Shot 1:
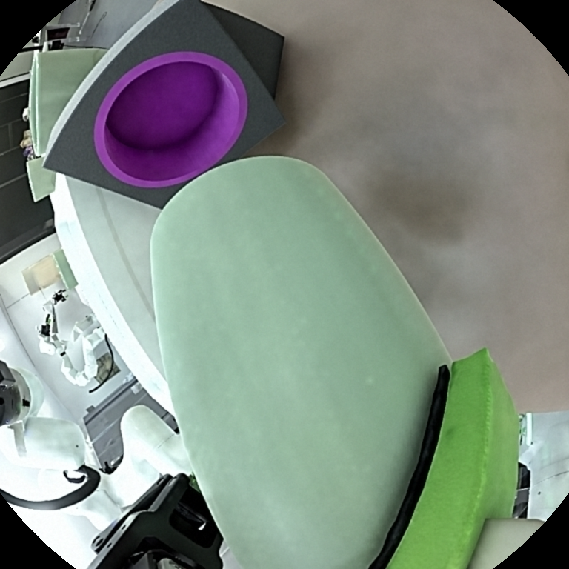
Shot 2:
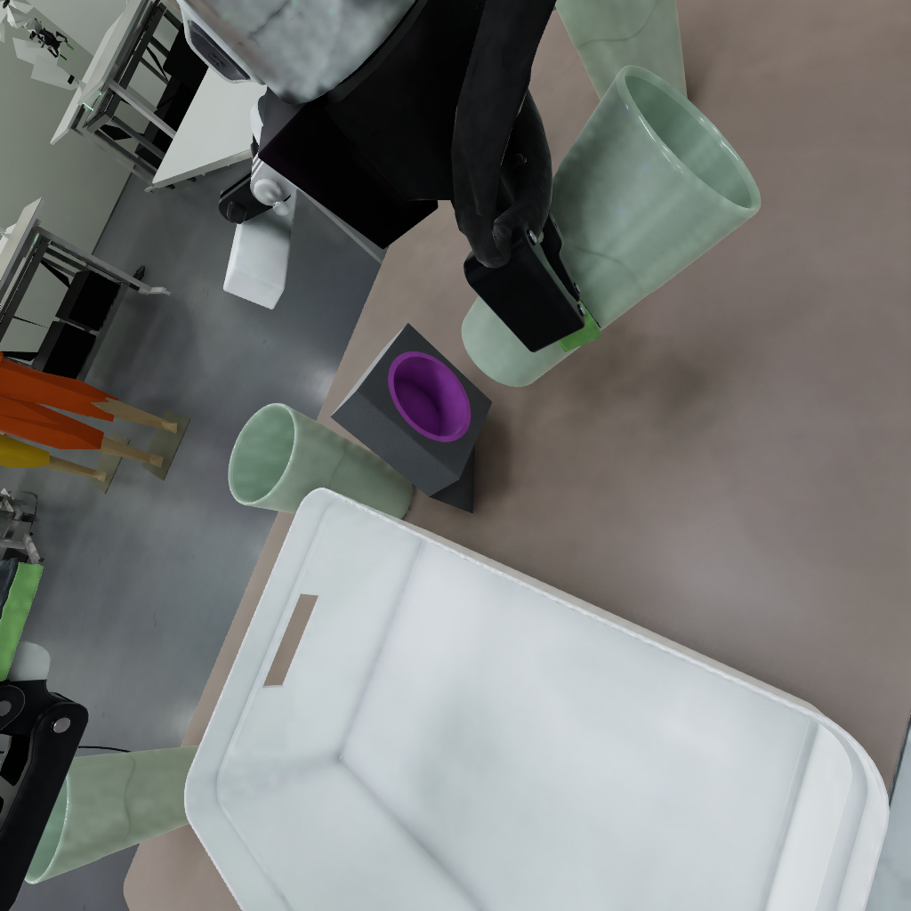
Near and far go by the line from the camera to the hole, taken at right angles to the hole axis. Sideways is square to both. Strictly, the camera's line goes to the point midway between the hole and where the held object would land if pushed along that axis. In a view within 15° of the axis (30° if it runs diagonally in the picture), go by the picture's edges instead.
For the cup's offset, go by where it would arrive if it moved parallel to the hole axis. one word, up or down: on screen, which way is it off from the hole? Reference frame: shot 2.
down

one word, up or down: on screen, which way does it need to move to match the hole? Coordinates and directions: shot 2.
up

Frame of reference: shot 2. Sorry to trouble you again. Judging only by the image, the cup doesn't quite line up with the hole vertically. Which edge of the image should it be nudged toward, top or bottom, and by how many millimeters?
Top, 4 mm

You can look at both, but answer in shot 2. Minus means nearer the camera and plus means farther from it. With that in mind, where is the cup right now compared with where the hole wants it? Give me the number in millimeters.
+5 mm

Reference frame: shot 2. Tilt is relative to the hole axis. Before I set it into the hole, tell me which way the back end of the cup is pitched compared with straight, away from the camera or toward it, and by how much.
Toward the camera by 7°

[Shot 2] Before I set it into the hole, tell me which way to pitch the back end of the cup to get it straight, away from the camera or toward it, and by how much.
Away from the camera by 7°

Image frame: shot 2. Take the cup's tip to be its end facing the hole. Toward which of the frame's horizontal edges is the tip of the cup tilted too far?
Toward the bottom edge

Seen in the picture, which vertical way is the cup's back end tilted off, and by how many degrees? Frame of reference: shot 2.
Up, 7°
